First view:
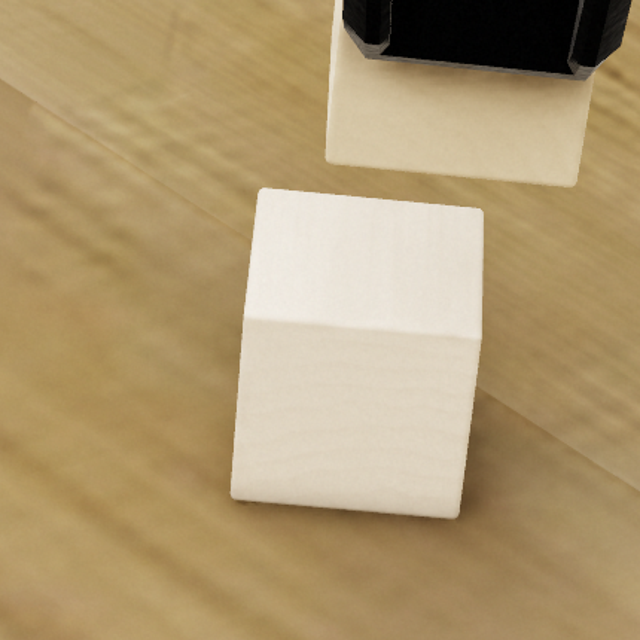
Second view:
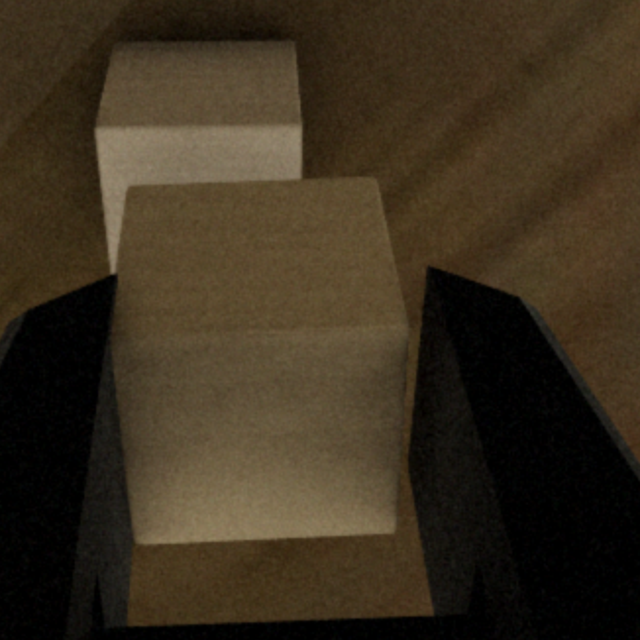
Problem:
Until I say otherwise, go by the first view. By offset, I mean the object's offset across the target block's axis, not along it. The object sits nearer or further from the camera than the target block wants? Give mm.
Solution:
Nearer, 7.2 mm.

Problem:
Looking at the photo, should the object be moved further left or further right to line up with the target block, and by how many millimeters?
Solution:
Further left, 7.8 mm

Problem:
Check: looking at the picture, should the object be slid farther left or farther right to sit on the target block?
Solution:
Farther left
